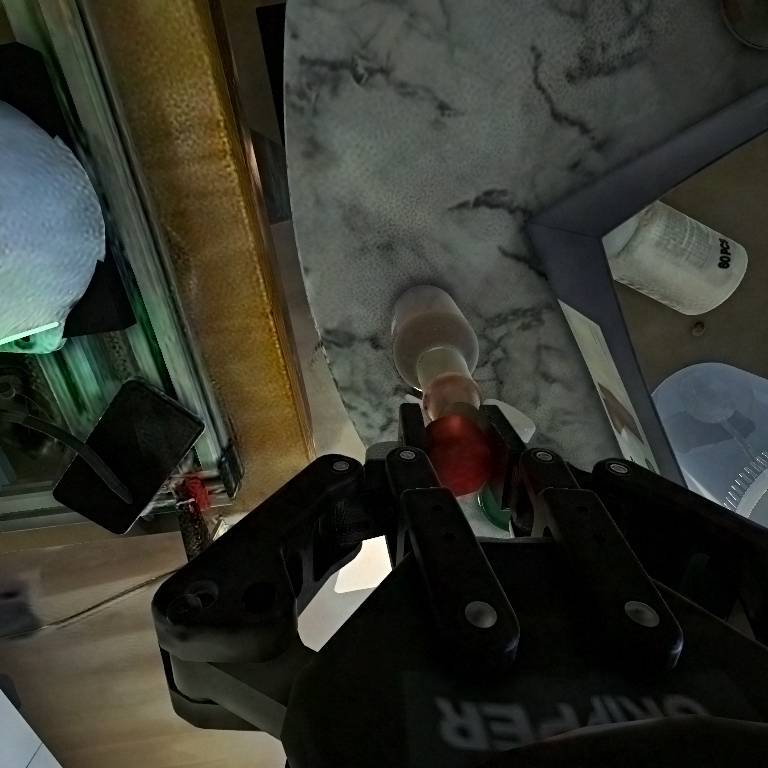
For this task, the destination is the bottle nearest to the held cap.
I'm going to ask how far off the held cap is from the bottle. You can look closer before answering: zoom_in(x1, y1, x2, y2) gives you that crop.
zoom_in(390, 360, 510, 480)
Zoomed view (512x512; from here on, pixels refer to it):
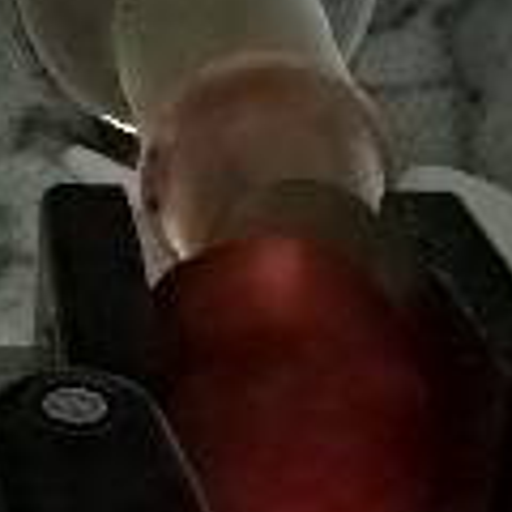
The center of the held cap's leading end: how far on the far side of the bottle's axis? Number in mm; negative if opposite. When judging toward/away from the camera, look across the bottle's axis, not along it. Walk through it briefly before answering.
Leading end at (257, 361), bottle at (295, 266)
Gap along the axis ≈ 18.4 mm
Pushed straight on, it lands at (230, 262)
Its miss has a component of 22.0 px nearer to the camera
Scale that way ≈ 9.46 px/mm
Offset = 22.0 / 9.46 = 2.3 mm
=> -2.3
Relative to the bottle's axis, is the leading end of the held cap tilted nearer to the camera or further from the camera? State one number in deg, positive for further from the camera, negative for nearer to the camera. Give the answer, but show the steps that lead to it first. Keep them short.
If it were straight, the held cap would be seen about 31° from end-on
It's seen about 35° from end-on
Its tail end leans 35 - 31 = 4° further from the camera, so its leading end points nearer to the camera
=> -4
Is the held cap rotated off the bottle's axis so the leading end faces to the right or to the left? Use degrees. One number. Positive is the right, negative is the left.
0
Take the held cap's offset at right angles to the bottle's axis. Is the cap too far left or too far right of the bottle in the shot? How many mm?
Left, 5.7 mm
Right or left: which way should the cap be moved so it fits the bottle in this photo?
right
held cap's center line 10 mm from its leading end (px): (276, 432)
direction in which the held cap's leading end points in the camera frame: [-0.02, -0.44, 0.90]
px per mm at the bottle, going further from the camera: 9.4
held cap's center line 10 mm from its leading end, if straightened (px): (273, 425)
